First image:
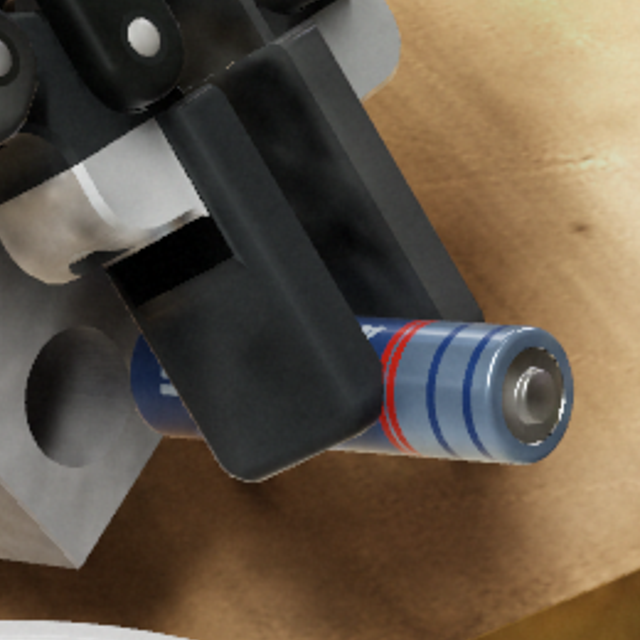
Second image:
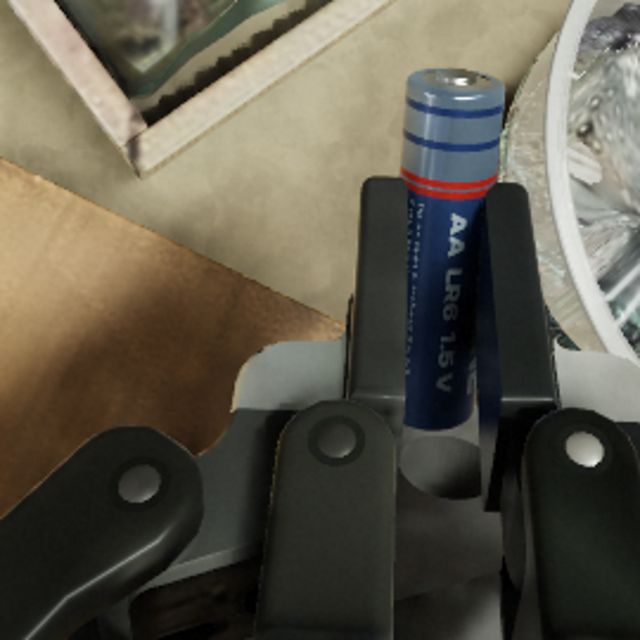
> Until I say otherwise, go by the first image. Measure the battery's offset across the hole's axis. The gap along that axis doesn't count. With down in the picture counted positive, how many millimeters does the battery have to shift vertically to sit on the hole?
3.7 mm
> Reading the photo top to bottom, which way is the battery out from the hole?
Toward the top
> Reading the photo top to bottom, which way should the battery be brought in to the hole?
Toward the bottom
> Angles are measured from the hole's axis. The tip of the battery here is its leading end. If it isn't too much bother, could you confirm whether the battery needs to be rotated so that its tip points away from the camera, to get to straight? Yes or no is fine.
Yes
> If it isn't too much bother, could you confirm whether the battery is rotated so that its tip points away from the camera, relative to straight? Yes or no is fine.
No
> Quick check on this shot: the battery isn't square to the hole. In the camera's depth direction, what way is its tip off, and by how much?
Toward the camera, 3.4°
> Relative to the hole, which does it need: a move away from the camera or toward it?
toward
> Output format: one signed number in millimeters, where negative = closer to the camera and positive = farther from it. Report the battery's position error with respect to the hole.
3.2
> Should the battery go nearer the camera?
Yes
